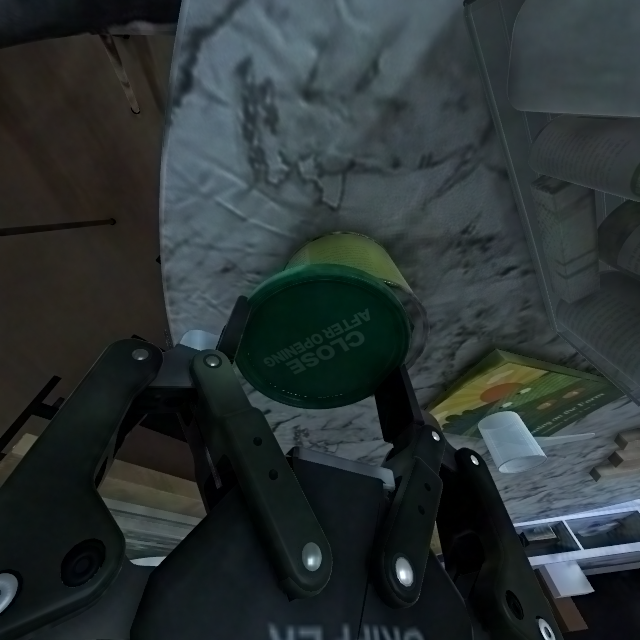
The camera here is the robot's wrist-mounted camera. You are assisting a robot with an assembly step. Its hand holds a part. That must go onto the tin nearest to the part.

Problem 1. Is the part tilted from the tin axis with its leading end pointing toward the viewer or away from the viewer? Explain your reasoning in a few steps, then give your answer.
If it were straight, the part would be seen about 43° from end-on
It's seen about 39° from end-on
Its rear end leans 43 - 39 = 4° toward the viewer, so its leading end points away from the viewer
So: Away
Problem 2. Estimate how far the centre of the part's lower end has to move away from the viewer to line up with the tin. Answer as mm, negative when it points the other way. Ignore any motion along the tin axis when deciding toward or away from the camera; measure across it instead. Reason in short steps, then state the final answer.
Leading end at (321, 343), tin at (353, 346)
Gap along the axis ≈ 6.4 mm
Pushed straight on, it lands at (320, 335)
Its miss has a component of 17.7 px toward the viewer
Scale that way ≈ 1.36 px/mm
Offset = 17.7 / 1.36 = 13.0 mm
So: 13.0
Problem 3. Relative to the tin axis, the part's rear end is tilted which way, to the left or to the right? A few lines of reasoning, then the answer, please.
Leading end at (321, 343)
10 mm back along its center line: (322, 356)
If it were straight, that would be at (323, 357)
The difference has a component of 0.8 px to the left
At about 2.08 px/mm, that's 0.8 / 2.08 = 0.4 mm
Its rear end leans asin(0.4 / 10) = 2° that way, so its leading end points to the right
So: Left
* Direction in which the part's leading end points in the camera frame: [-0.04, -0.57, 0.82]
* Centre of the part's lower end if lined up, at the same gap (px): (355, 354)
